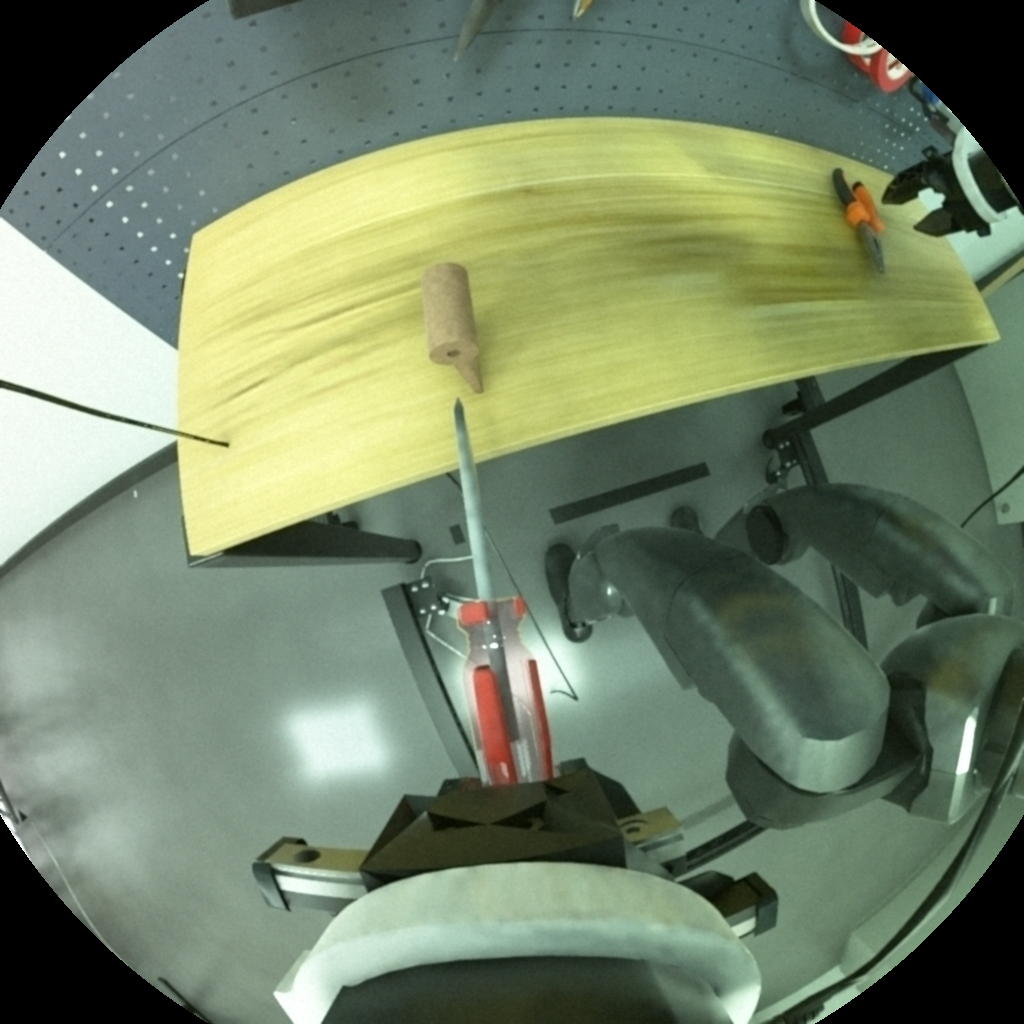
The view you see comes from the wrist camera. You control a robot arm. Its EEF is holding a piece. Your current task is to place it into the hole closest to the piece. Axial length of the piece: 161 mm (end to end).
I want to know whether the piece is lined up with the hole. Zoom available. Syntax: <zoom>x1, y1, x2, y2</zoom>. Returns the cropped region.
<zoom>370, 320, 500, 450</zoom>
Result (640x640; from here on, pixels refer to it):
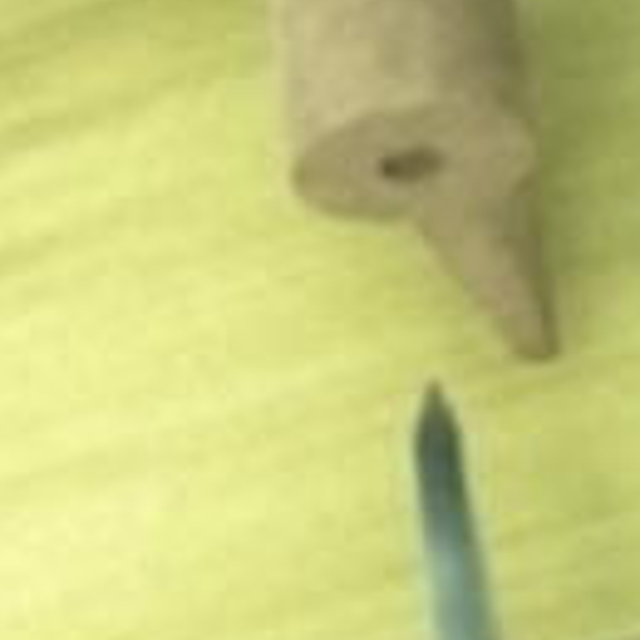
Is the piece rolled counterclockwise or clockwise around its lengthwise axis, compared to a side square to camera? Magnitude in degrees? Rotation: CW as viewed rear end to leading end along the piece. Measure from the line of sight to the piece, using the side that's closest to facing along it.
Unclear from this view: probably between 4° clockwise and 34° counterclockwise. I'd look again from closer, or from another side.
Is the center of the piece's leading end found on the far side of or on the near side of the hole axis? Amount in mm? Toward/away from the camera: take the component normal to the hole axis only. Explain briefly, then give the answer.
Leading end at (434, 384), hole at (413, 166)
Gap along the axis ≈ 20.6 mm
Pushed straight in, it lands at (406, 167)
Its miss has a component of 0.7 px to the far side
Scale that way ≈ 5.6 px/mm
Offset = 0.7 / 5.6 = 0.1 mm
=> far side, 0.1 mm
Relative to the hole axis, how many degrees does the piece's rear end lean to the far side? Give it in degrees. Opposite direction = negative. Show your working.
If it were straight, the piece would be seen about 67° from end-on
It's seen about 57° from end-on
Its rear end leans 67 - 57 = 10° to the near side, so its leading end points to the far side
=> -10
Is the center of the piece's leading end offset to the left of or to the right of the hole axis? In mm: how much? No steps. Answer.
left, 0.6 mm
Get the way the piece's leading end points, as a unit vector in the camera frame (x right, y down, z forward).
[-0.17, -0.95, 0.27]
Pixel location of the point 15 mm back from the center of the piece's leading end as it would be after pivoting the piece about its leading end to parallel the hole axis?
(457, 556)
